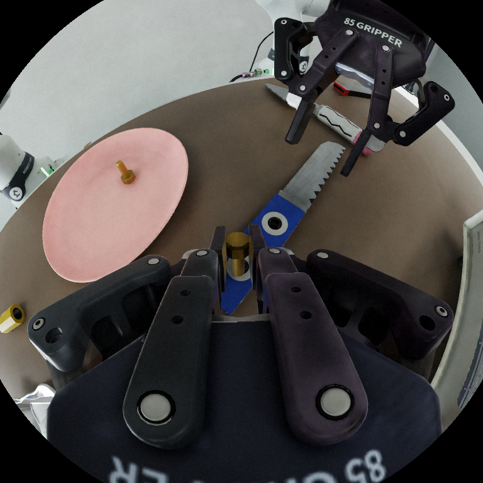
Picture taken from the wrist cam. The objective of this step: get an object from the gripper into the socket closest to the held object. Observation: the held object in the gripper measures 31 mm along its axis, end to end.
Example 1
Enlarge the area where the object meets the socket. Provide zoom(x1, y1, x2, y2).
zoom(190, 220, 290, 320)
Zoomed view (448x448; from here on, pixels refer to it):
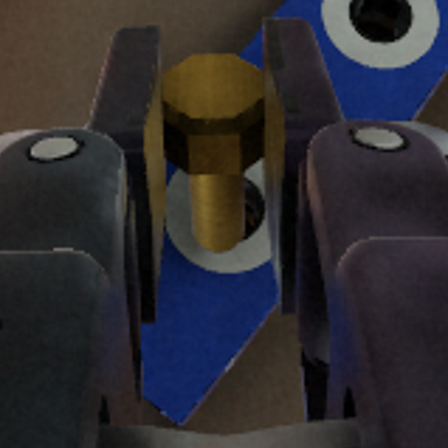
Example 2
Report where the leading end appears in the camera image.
(219, 238)
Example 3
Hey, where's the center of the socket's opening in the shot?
(228, 207)
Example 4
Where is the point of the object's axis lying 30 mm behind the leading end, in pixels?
(213, 89)
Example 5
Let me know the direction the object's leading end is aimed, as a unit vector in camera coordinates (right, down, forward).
[0.02, 0.76, 0.64]
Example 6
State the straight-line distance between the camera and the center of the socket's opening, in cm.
13.7 cm
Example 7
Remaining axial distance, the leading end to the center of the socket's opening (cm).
Can't tell exactly from nearly end-on: about 0.00 to 1.40 cm. A side view would help.
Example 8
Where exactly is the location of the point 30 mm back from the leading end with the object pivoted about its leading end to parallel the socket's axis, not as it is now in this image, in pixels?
(219, 186)
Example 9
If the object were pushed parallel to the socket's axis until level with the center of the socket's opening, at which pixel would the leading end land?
(219, 241)
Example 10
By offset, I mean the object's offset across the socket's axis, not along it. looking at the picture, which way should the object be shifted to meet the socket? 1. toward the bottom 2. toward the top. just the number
2
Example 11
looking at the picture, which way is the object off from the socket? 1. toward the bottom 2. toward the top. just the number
1
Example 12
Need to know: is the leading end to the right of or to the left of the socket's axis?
left
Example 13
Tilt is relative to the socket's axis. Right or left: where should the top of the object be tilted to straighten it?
right
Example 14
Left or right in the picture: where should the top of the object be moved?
Right
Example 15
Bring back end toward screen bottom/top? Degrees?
Toward screen bottom, 28.3°
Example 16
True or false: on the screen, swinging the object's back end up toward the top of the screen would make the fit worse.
True
